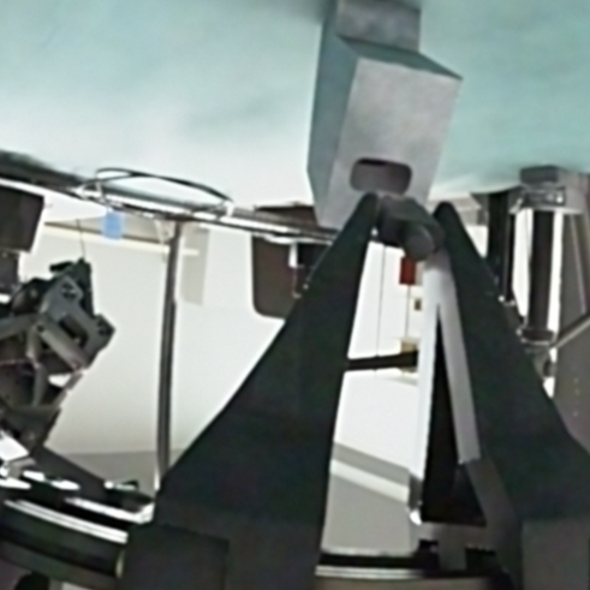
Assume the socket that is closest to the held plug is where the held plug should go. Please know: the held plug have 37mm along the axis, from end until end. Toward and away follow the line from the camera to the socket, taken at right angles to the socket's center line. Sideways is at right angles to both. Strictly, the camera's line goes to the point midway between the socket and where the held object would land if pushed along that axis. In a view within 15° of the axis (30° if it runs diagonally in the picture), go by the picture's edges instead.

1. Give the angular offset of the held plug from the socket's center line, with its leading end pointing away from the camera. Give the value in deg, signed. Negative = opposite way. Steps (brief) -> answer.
Leading end at (392, 201)
30 mm back along its center line: (412, 237)
If it were straight, that would be at (425, 260)
The difference has a component of 24.3 px towards the camera
At about 3.7 px/mm, that's 24.3 / 3.7 = 6.6 mm
Its rear end leans asin(6.6 / 30) = 13° that way, so its leading end points away from the camera
Answer: 13
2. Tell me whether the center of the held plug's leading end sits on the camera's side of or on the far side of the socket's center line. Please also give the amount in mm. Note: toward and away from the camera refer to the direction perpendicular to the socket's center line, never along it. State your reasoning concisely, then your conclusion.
Leading end at (392, 201), socket at (381, 177)
Gap along the axis ≈ 3.8 mm
Pushed straight in, it lands at (389, 195)
Its miss has a component of 19.6 px away from the camera
Scale that way ≈ 3.22 px/mm
Offset = 19.6 / 3.22 = 6.1 mm
Answer: 6.1 mm to the far side
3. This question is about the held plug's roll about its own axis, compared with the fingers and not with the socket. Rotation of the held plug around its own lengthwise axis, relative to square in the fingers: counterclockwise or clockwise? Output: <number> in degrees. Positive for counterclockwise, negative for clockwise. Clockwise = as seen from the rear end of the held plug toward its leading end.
-1
